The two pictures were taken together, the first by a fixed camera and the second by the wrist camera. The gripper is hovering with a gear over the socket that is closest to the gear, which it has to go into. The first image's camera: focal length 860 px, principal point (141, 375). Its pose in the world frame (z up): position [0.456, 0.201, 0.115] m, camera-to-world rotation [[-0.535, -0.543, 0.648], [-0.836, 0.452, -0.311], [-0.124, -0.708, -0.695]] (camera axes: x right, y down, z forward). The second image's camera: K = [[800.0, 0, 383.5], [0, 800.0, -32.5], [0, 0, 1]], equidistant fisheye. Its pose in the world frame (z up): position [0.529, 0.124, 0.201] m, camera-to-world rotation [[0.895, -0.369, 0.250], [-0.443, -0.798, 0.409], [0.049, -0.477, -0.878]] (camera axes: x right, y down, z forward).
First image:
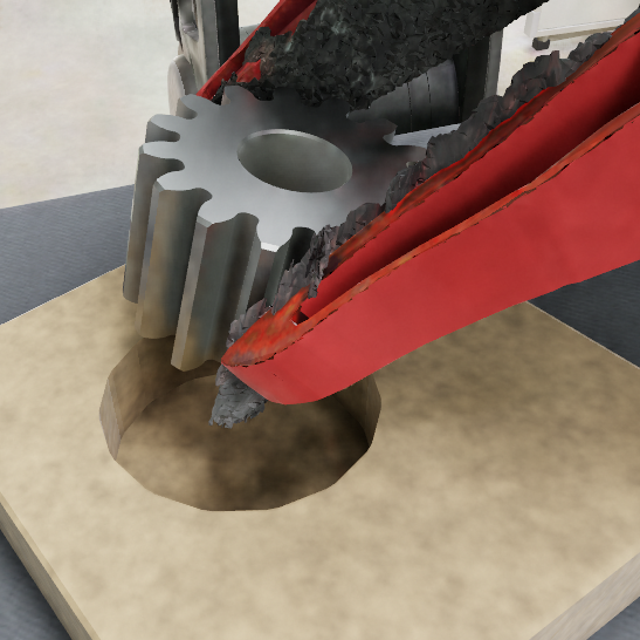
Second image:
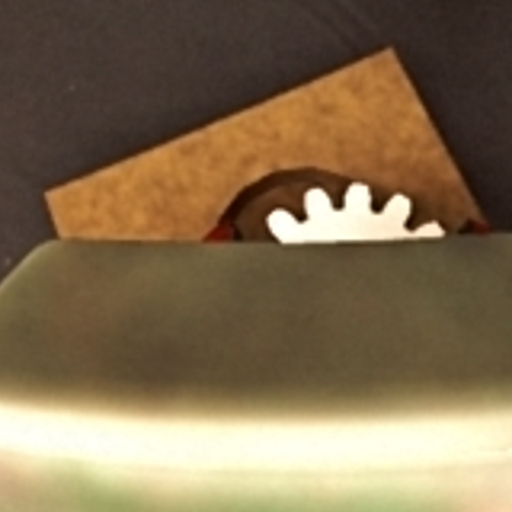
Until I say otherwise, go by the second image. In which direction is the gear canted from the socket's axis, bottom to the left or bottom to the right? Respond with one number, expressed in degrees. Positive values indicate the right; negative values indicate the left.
2
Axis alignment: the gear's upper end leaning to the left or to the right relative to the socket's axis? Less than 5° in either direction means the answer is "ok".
ok
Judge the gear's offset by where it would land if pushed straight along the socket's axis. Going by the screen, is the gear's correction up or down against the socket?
The correction is up on the screen.
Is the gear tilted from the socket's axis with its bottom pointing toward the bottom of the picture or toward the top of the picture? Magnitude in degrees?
up, 13°
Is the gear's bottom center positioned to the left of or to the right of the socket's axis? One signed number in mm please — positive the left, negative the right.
-11.3
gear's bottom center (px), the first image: (257, 301)
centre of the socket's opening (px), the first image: (236, 398)
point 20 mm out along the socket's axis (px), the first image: (230, 297)
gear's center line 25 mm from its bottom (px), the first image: (294, 160)
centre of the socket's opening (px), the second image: (304, 257)
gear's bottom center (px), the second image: (354, 279)
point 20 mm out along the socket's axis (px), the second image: (299, 243)
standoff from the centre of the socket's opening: 8.8 mm
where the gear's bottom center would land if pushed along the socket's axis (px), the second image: (353, 283)
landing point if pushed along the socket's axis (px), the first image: (259, 343)
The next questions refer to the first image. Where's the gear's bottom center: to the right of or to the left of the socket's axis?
right
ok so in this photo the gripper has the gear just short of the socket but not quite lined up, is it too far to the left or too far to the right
too far to the right
